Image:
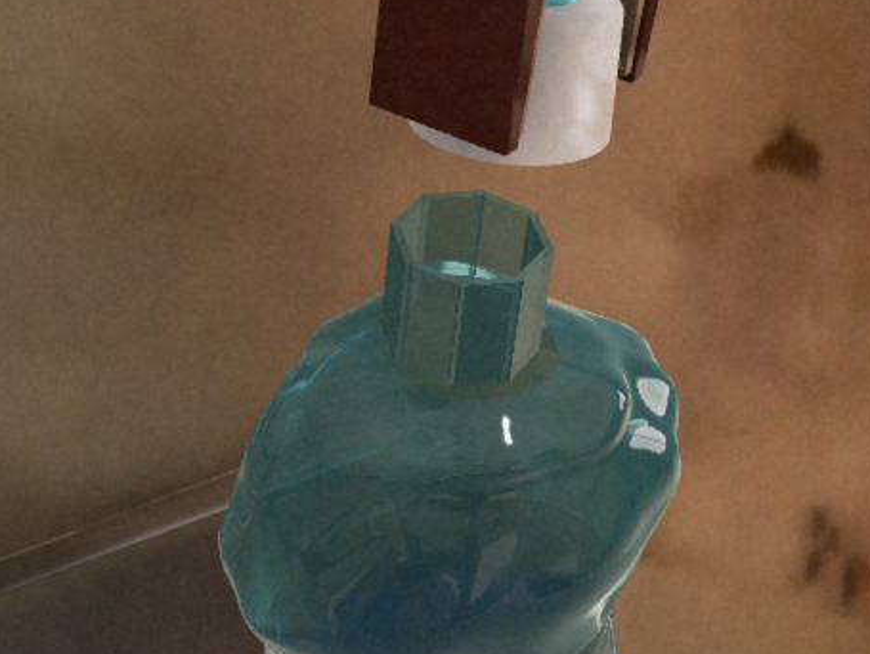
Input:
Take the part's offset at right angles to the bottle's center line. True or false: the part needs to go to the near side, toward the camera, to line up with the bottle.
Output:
True

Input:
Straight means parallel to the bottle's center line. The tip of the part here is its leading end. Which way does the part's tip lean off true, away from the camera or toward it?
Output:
Toward

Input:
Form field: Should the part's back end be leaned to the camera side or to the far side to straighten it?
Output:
The back end should be leaned 12° to the camera side.

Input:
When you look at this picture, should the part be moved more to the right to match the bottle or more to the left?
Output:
left
